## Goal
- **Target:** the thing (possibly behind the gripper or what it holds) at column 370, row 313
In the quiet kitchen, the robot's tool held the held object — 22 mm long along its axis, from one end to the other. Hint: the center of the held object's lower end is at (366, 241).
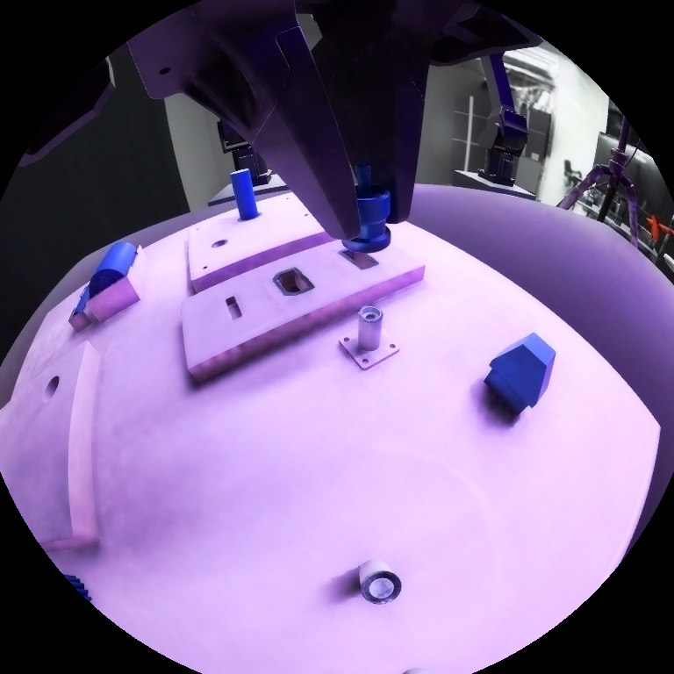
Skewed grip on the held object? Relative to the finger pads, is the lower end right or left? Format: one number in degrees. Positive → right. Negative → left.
0

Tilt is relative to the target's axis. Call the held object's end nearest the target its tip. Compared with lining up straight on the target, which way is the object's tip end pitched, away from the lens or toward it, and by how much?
Away from the lens, 5°

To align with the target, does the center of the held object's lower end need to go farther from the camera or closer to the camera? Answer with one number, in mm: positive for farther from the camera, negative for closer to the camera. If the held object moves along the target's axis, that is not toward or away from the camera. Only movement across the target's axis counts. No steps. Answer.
-2.7

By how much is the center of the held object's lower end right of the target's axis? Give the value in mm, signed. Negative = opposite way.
-1.9

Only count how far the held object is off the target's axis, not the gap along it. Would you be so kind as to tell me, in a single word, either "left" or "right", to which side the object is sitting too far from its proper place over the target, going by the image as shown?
left

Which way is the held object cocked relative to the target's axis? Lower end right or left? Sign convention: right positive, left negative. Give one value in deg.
+1

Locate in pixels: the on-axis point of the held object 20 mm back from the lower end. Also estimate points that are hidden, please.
(363, 172)

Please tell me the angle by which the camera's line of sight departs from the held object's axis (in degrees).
59 degrees

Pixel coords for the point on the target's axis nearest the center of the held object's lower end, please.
(373, 245)

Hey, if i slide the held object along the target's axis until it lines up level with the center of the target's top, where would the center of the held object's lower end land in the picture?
(365, 307)

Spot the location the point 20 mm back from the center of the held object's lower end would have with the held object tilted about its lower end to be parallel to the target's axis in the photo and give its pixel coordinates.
(365, 171)
